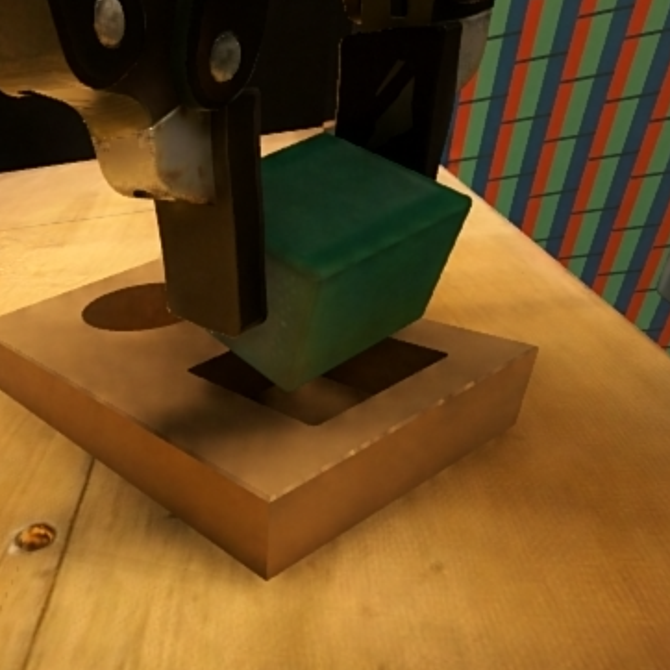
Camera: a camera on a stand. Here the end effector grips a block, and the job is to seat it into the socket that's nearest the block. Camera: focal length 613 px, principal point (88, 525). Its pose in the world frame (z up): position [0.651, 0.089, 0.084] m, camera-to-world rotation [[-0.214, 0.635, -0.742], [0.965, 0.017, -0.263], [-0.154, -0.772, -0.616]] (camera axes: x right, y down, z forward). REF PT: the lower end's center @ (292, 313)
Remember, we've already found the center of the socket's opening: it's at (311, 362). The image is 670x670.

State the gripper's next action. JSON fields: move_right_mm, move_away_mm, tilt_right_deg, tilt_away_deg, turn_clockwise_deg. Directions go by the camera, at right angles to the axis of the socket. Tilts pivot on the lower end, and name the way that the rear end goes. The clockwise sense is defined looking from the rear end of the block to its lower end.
{"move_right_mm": 4.6, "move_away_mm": -1.6, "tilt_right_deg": -10, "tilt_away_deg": 14, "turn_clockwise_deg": 0}
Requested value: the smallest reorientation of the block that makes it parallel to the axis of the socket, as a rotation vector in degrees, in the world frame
[9, -15, 0]
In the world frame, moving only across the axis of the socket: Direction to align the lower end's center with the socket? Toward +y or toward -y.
+y
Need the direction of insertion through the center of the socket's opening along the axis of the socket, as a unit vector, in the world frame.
[0.00, 0.00, -1.00]
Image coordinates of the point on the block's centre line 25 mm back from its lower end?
(322, 198)
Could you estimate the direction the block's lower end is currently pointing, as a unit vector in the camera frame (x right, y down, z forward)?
[0.05, 0.57, 0.82]
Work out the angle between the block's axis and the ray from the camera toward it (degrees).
55°
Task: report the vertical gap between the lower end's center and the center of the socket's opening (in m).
0.011 m
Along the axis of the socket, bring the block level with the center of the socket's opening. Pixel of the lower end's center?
(290, 360)
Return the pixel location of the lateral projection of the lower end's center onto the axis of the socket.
(314, 314)
